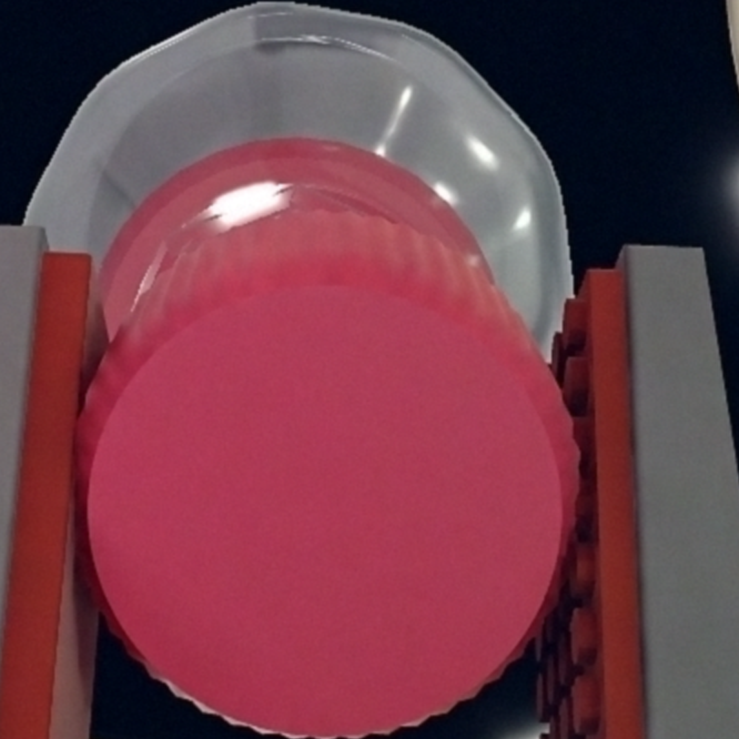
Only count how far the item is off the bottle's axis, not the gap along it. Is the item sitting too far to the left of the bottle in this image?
No
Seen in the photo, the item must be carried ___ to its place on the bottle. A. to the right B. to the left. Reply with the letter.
B
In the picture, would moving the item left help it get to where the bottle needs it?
Yes
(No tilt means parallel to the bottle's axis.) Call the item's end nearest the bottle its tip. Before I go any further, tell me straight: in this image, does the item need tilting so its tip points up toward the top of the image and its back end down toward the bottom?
No
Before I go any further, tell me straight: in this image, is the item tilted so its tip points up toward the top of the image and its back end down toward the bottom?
Yes
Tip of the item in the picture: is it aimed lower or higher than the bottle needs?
higher
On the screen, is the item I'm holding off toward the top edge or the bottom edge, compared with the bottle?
bottom
